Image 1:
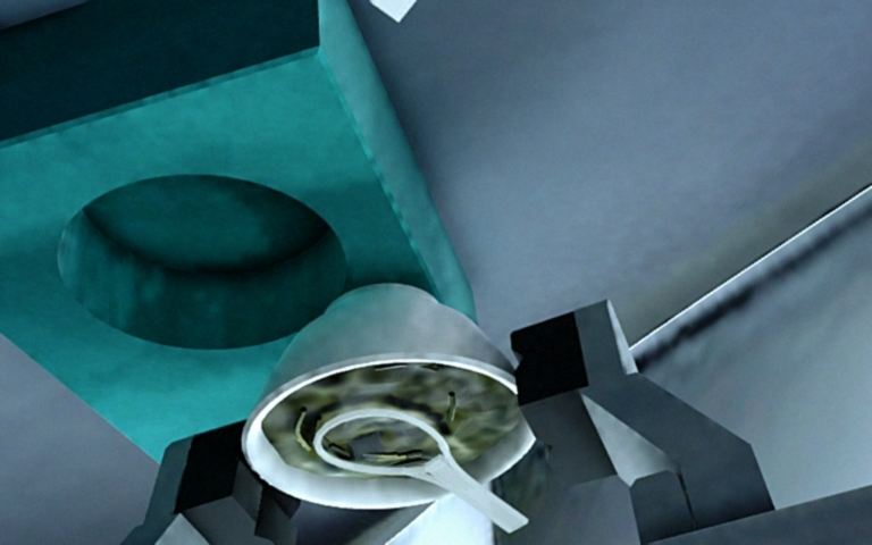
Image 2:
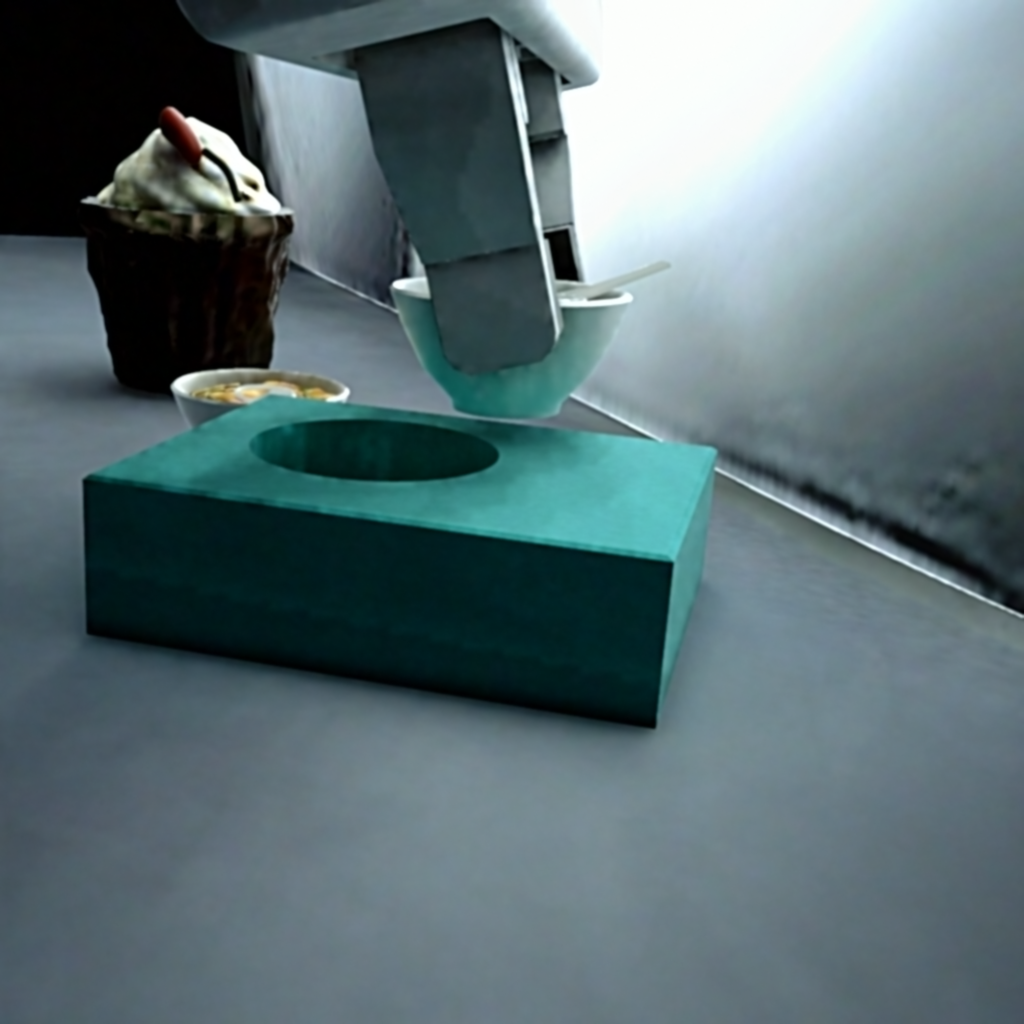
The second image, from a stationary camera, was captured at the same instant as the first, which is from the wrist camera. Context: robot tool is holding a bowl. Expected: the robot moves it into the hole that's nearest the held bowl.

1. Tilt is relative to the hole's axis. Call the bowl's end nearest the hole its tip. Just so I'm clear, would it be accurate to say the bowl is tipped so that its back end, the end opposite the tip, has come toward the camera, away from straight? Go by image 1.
Yes
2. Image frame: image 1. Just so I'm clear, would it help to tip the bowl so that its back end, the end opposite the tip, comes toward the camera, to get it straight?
No
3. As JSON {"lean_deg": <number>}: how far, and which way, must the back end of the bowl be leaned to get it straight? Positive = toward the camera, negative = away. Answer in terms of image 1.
{"lean_deg": -2}
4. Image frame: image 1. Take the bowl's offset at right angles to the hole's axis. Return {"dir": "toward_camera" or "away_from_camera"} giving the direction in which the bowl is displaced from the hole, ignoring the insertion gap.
{"dir": "away_from_camera"}
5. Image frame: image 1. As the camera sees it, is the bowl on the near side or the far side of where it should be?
the far side
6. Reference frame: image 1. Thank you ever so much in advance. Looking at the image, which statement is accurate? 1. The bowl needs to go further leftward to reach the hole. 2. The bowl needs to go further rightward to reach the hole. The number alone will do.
1
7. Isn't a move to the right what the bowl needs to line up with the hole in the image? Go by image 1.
No
